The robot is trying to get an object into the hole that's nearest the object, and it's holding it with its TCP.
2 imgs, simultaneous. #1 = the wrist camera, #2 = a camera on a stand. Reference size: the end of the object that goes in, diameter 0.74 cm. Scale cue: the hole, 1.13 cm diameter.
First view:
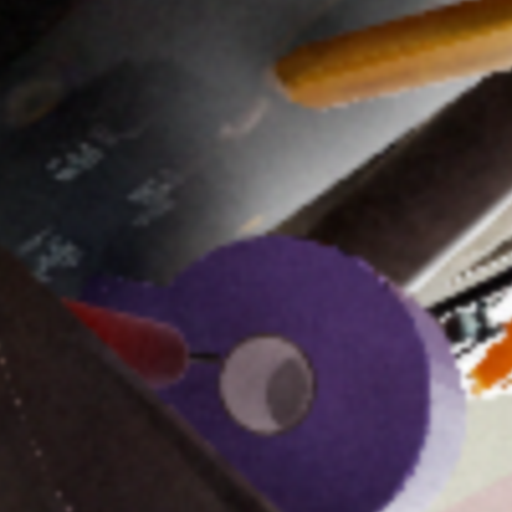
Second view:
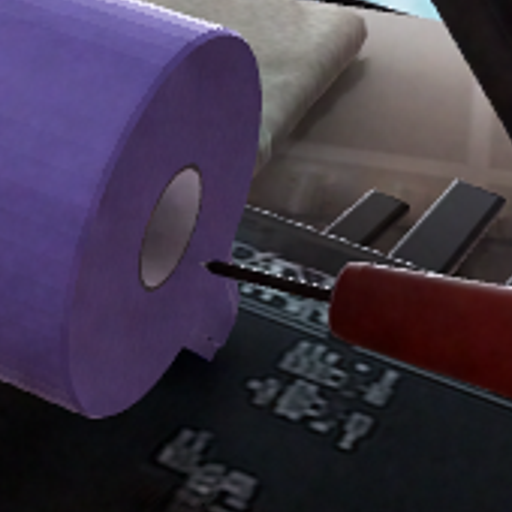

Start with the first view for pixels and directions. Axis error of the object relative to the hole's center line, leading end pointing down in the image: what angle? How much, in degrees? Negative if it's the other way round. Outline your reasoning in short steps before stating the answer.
Leading end at [220, 358]
10 mm back along its center line: [179, 356]
If it were straight, that would be at [185, 347]
The difference has a component of 10.5 px down in the image
At about 8.67 px/mm, that's 10.5 / 8.67 = 1.2 mm
Its tail end leans asin(1.2 / 10) = 7° that way, so its leading end points up in the image
Final answer: -7

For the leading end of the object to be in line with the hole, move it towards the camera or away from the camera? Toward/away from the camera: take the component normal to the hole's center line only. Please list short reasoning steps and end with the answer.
The first view: leading end at [220, 358], hole at [265, 384]
The second view: leading end at [199, 263], hole at [171, 228]
Let g be the gap along the axis, d the offset away from the first view's camera, and s the offset downward in the first view
s ≈ -1.4 mm
In the first view it looks 5.9 mm out along the axis: 0.36 g + 0.93 d + 0.01 s = 5.9
In the second view it looks 3.6 mm out along the axis: 0.94 g + 0.34 d + 0.05 s = 3.6
Solving: g = 1.9 mm, d = 5.6 mm
Final answer: towards
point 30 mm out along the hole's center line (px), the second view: [487, 346]
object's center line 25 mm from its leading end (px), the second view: [468, 331]
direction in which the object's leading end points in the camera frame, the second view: [-0.90, -0.22, 0.37]
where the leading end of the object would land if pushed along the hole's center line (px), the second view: [181, 256]
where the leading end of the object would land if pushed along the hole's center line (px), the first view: [226, 360]

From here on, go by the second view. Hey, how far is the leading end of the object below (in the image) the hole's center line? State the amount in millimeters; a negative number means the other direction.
+2.1

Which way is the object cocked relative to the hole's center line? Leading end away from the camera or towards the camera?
towards
